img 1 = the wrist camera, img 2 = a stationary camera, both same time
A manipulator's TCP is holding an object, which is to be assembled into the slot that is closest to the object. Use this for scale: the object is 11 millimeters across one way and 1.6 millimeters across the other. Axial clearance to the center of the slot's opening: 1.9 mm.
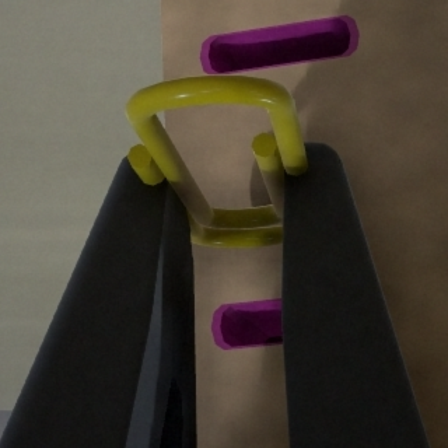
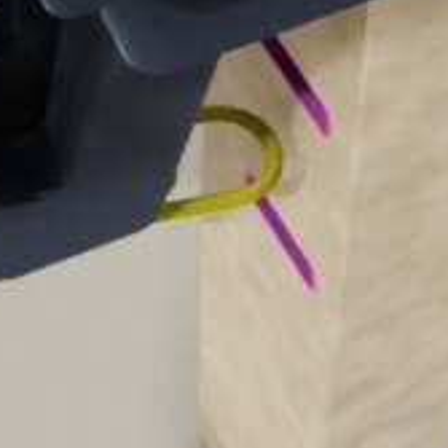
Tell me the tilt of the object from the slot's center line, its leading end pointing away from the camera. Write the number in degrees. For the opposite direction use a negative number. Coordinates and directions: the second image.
-0.2
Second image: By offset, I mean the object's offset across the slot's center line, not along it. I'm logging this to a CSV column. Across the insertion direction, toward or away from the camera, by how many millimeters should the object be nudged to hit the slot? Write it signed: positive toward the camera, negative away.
4.3
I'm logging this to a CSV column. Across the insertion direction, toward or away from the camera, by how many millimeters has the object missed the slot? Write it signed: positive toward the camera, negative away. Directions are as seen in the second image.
-4.3
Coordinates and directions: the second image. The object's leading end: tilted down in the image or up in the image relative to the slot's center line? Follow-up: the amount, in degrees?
down, 12.0°
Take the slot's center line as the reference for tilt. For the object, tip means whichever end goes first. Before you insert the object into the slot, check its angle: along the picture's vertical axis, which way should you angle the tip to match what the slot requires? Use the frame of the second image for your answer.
Up
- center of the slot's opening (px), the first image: [294, 320]
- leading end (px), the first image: [256, 238]
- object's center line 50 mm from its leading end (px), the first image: [186, 90]
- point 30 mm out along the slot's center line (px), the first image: [187, 227]
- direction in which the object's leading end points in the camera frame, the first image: [0.13, 0.22, 0.97]
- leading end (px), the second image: [280, 145]
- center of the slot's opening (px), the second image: [290, 70]
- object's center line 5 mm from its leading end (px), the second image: [225, 154]
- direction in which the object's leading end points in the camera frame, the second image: [0.88, -0.15, 0.45]
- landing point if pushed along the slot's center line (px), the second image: [299, 137]
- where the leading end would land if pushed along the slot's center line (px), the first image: [262, 244]
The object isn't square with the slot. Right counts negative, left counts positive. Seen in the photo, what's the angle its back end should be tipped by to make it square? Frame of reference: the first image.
10.4°
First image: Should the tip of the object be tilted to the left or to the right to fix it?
The tip should be tilted to the right.
